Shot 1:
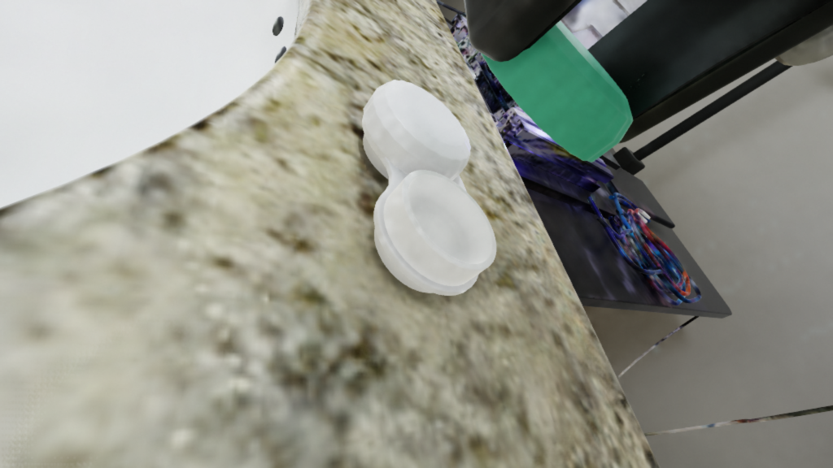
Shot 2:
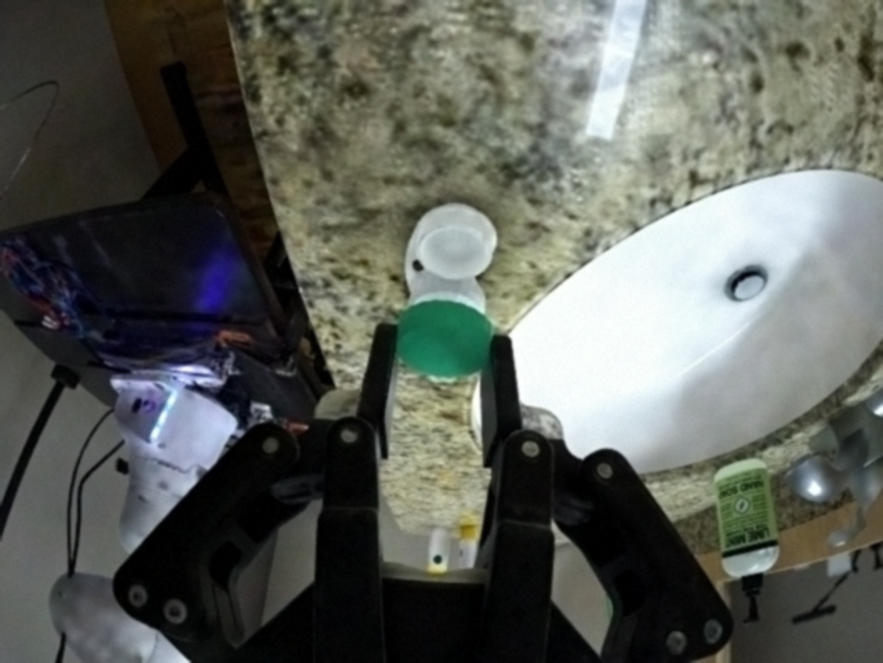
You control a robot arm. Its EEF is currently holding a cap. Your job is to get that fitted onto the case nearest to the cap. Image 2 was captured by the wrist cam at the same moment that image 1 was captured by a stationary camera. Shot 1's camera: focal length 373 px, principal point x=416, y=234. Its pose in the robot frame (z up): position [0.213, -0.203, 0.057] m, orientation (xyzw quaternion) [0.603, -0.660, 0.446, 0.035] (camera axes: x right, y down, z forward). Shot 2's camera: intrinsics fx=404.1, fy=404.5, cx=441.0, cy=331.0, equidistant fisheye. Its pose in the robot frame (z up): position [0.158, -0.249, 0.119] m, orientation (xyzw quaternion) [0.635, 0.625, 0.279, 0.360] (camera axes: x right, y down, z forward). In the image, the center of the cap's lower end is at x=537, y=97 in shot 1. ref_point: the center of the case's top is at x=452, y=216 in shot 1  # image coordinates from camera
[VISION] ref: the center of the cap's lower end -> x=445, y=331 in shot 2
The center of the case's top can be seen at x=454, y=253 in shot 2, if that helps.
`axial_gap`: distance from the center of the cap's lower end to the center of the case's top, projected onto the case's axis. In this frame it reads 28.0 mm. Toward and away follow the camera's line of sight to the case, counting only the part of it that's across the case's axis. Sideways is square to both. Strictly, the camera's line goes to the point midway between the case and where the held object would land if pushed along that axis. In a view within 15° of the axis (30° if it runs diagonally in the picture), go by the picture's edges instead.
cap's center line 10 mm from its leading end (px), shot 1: x=583, y=53
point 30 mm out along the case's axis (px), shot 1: x=563, y=117
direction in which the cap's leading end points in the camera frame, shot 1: [-0.60, 0.54, 0.59]
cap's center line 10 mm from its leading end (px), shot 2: x=441, y=357
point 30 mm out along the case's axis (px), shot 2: x=446, y=321
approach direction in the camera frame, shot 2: [0.10, -0.80, 0.59]
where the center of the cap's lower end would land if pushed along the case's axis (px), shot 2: x=452, y=270
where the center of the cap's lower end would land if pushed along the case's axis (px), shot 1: x=444, y=188

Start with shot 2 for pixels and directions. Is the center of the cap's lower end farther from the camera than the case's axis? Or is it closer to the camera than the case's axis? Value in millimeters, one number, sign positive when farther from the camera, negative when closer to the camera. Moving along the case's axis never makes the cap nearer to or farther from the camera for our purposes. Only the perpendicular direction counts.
8.3

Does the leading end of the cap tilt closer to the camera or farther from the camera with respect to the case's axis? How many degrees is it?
0°
